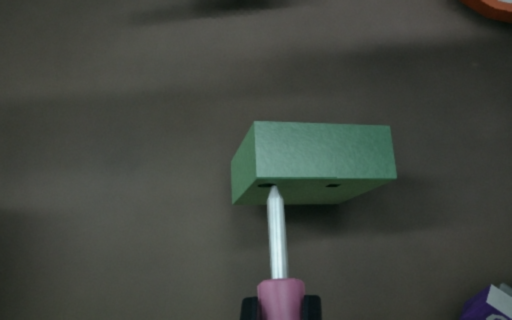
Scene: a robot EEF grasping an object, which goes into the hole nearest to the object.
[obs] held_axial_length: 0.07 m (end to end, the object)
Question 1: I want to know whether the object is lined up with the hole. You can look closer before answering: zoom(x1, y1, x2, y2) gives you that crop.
zoom(210, 150, 320, 260)
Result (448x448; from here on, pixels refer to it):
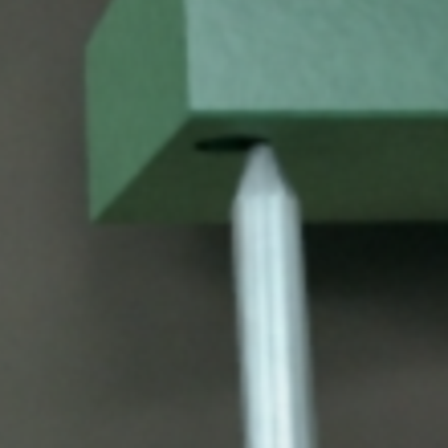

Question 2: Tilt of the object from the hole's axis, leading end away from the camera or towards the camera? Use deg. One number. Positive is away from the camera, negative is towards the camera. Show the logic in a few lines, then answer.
If it were straight, the object would be seen about 78° from end-on
It's seen about 69° from end-on
Its back end leans 78 - 69 = 9° towards the camera, so its leading end points away from the camera
Answer: 9

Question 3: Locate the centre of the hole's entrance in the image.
[232, 144]

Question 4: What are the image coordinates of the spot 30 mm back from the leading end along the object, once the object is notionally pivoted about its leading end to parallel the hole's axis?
[276, 421]

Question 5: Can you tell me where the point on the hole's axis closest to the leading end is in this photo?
[232, 158]

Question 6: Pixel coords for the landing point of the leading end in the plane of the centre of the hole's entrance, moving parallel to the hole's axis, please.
[260, 132]
